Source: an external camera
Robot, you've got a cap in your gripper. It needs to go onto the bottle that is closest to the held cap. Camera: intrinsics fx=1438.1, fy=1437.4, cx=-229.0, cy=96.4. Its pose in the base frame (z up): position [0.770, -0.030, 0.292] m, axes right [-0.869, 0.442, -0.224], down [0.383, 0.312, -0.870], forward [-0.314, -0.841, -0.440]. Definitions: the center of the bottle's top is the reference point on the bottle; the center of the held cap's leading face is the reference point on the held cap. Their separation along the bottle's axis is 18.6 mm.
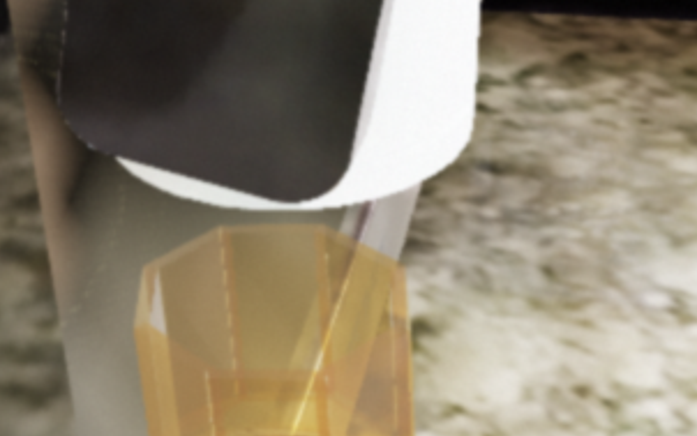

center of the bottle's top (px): [267, 296]
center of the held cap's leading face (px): [281, 118]
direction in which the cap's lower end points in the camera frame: [0.21, 0.87, 0.44]
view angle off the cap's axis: 60°
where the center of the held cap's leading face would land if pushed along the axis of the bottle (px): [294, 288]
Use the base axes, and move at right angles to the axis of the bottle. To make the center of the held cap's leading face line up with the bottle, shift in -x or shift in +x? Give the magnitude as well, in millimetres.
+x, 2.6 mm
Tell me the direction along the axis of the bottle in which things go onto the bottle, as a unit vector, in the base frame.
[0.00, 0.00, -1.00]
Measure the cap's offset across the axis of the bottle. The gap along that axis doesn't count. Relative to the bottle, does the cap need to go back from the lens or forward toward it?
Forward toward the lens, 1.1 mm.
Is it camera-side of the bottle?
No.
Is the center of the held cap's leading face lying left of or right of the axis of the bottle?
right
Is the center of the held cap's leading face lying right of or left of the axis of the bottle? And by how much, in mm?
right, 2.4 mm
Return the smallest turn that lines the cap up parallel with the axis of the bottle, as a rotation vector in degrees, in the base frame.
[0, 1, 0]
